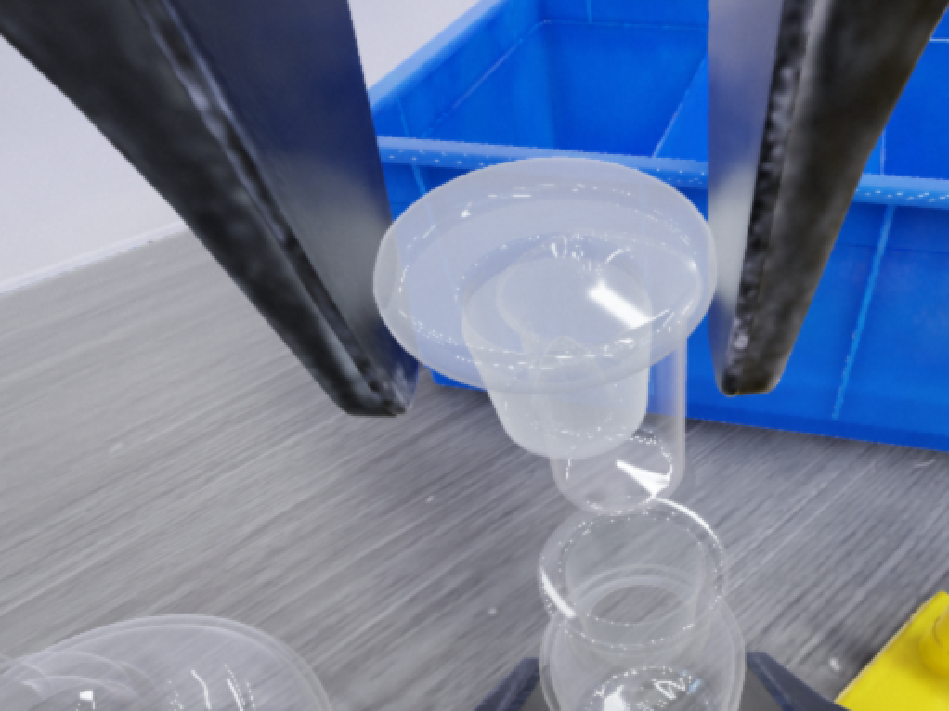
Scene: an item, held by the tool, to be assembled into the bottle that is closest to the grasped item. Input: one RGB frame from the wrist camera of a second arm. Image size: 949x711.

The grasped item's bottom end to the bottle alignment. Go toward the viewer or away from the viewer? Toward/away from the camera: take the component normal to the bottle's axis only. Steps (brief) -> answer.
Bottom at [573, 402], bottle at [632, 564]
Gap along the axis ≈ 25.7 mm
Pushed straight in, it lands at [594, 522]
Its miss has a component of 46.5 px away from the viewer
Scale that way ≈ 4.39 px/mm
Offset = 46.5 / 4.39 = 10.6 mm
Answer: Toward
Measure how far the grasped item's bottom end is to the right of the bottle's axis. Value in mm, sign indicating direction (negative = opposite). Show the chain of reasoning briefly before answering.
Bottom at [573, 402], bottle at [632, 564]
Gap along the axis ≈ 25.7 mm
Pushed straight in, it lands at [594, 522]
Its miss has a component of 32.2 px to the left
Scale that way ≈ 5.69 px/mm
Offset = 32.2 / 5.69 = 5.7 mm
Answer: -5.7
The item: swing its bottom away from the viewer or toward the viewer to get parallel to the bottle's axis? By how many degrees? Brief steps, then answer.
If it were straight, the item would be seen about 53° from end-on
It's seen about 47° from end-on
Its tail end leans 53 - 47 = 6° toward the viewer, so its bottom points away from the viewer
Answer: Toward, 6 deg
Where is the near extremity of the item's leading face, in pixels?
[580, 459]
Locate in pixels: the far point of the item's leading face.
[567, 352]
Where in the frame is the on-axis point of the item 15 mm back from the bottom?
[556, 307]
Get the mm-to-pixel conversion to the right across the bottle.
5.8
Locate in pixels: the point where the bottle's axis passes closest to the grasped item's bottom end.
[620, 448]
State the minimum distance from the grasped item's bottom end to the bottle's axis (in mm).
12.0 mm
